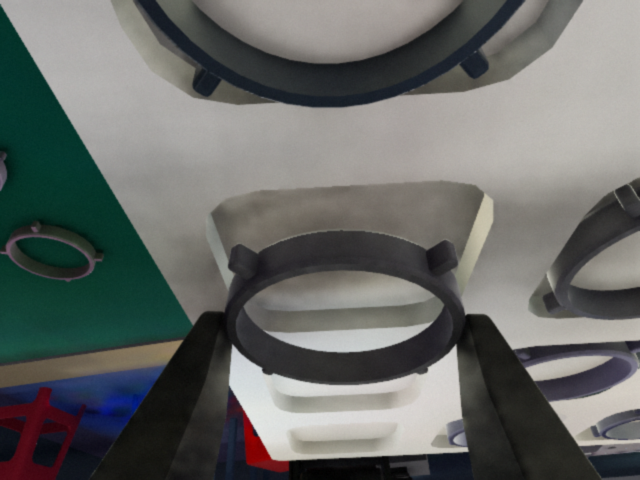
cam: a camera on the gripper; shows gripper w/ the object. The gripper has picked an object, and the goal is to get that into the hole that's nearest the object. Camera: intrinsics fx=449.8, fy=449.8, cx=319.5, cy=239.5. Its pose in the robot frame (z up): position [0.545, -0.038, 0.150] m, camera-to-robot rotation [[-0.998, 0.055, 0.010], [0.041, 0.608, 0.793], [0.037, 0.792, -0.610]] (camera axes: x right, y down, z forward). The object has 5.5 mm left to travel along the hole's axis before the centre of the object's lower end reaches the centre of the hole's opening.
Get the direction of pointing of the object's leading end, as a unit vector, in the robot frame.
[-0.05, 0.07, -1.00]
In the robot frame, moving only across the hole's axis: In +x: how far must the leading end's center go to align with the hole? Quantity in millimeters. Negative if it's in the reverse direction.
-1.5
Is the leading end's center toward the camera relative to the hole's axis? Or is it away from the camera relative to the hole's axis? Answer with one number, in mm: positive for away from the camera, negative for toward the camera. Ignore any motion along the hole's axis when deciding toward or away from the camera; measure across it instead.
+2.9
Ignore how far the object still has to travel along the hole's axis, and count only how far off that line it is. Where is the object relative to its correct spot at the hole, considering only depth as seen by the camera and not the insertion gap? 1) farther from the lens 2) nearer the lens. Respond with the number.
1
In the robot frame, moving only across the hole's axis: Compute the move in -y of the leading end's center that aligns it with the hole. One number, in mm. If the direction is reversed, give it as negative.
+3.0
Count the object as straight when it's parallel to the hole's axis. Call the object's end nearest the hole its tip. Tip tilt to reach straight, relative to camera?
4.4° toward the camera.
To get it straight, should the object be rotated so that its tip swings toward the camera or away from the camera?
Toward the camera
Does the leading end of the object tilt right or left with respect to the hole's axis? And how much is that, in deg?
2.9° right
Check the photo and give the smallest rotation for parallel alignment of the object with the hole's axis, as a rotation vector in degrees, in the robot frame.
[-4, -3, 0]
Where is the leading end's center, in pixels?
(342, 303)
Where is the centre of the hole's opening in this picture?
(348, 273)
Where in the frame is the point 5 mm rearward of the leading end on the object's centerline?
(343, 325)
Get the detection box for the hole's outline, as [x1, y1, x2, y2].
[188, 174, 512, 335]
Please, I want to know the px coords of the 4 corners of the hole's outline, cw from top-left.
(188, 192), (512, 174), (450, 324), (244, 335)
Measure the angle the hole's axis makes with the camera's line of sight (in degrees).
56.9
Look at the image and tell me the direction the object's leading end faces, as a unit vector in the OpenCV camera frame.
[0.02, -0.75, 0.67]
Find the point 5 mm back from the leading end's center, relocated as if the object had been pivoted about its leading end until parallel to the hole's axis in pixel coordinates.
(344, 325)
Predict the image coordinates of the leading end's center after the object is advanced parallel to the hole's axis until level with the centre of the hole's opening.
(341, 281)
